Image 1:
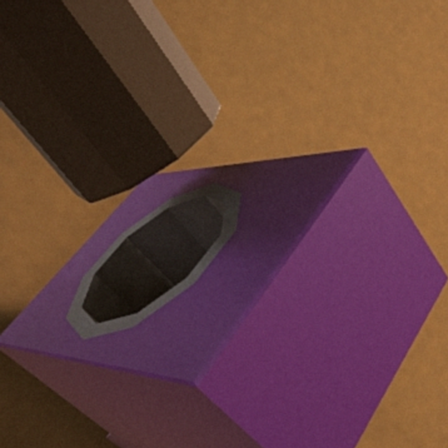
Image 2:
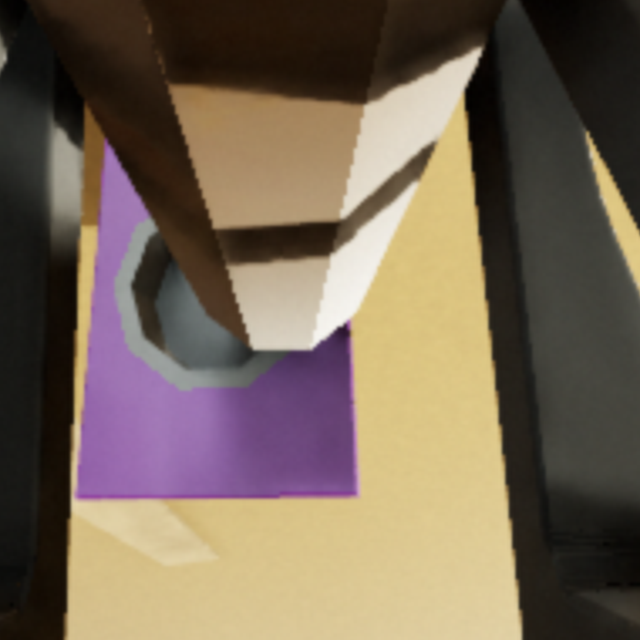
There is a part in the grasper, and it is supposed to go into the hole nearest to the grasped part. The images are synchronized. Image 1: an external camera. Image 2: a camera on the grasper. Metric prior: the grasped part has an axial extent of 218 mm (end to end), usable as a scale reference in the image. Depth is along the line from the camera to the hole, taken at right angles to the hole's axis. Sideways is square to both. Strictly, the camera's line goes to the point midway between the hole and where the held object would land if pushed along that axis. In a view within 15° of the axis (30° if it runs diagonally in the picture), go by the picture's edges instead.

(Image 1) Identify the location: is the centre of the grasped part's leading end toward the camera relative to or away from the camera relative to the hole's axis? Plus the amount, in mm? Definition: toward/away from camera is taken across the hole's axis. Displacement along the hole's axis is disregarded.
Away, 7.8 mm
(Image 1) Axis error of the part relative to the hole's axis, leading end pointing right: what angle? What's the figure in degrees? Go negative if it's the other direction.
-4
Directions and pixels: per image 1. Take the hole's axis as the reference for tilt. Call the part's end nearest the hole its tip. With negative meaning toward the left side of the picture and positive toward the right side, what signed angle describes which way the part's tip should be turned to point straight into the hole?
+4°
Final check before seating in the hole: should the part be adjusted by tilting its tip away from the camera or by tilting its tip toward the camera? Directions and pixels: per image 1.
It should be adjusted by tilting its tip 3° away from the camera.
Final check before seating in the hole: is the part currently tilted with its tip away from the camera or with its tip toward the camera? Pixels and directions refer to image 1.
It is tilted with its tip 3° toward the camera.
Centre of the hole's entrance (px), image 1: (153, 255)
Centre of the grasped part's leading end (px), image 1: (150, 152)
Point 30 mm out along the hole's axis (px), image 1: (47, 145)
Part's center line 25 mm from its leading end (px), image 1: (69, 45)
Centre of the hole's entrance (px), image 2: (214, 283)
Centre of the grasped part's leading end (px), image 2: (280, 262)
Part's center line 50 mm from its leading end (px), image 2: (278, 184)
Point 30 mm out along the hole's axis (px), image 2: (187, 253)
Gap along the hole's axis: 14.9 mm
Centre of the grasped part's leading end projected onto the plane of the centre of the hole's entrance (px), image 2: (286, 276)
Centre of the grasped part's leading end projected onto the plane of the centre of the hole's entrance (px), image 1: (195, 203)
